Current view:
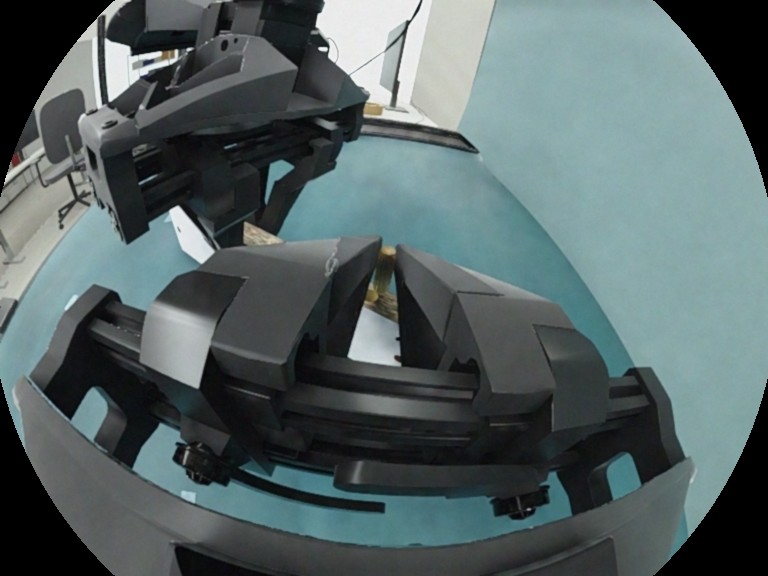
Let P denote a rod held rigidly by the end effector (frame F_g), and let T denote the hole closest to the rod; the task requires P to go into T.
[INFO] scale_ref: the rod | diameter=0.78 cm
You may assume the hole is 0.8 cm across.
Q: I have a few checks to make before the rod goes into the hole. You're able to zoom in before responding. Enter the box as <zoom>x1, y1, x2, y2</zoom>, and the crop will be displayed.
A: <zoom>330, 220, 430, 320</zoom>
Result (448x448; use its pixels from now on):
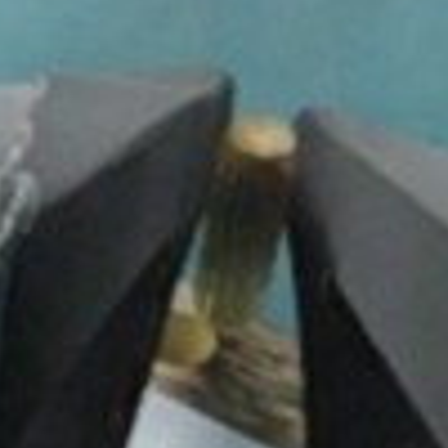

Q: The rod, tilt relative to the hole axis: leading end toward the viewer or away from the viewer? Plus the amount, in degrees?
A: 1 deg away

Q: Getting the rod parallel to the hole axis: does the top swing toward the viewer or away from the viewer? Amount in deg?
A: 1 deg away

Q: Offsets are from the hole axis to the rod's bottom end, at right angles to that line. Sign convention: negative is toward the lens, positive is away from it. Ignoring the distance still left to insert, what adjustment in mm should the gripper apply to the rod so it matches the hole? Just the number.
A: -2

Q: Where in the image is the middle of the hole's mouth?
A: [177, 338]

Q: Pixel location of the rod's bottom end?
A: [225, 315]

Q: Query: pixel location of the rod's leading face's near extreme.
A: [221, 340]

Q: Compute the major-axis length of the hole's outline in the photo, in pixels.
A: 76

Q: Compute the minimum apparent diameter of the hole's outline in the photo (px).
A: 56

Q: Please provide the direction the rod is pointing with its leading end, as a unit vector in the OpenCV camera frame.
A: [-0.15, 0.68, 0.72]

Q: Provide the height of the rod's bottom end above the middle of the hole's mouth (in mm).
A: 3

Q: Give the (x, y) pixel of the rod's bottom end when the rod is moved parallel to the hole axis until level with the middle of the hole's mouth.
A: [221, 336]
